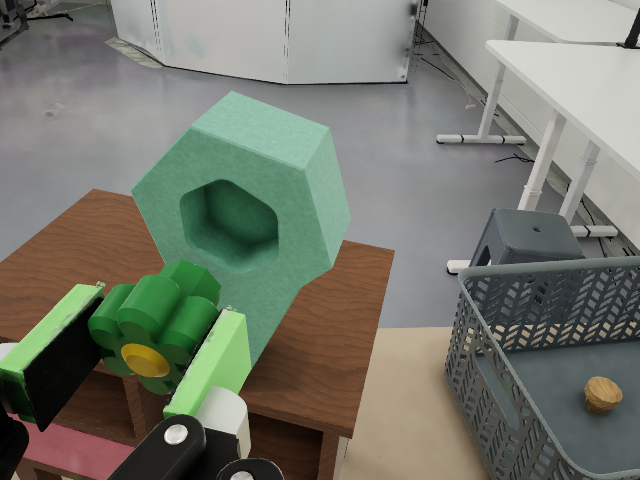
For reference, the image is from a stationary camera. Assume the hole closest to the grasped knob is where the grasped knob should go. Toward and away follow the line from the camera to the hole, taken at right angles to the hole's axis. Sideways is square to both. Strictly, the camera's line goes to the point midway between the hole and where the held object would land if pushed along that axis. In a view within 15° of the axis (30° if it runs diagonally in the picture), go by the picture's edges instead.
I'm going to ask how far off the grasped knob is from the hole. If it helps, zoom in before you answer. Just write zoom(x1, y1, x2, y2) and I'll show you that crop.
zoom(90, 150, 360, 420)
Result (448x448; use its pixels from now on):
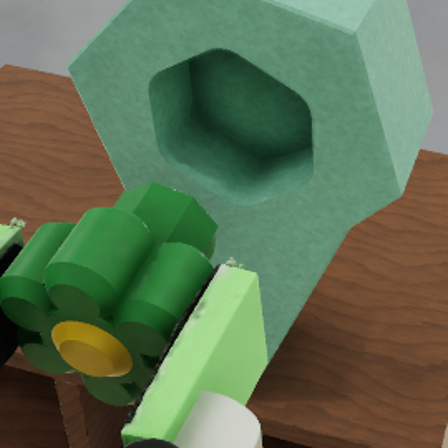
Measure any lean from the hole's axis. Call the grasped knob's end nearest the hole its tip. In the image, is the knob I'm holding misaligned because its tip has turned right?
No
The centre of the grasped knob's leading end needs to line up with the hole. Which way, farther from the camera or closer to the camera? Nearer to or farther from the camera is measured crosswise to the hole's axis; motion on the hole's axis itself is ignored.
Closer
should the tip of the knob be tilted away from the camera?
yes
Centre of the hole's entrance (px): (231, 131)
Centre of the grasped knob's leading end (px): (170, 221)
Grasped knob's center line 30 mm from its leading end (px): (97, 340)
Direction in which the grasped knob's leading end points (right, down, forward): [0.24, -0.63, 0.74]
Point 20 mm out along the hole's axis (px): (194, 182)
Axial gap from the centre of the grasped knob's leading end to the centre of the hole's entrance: 30.9 mm
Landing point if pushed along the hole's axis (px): (229, 138)
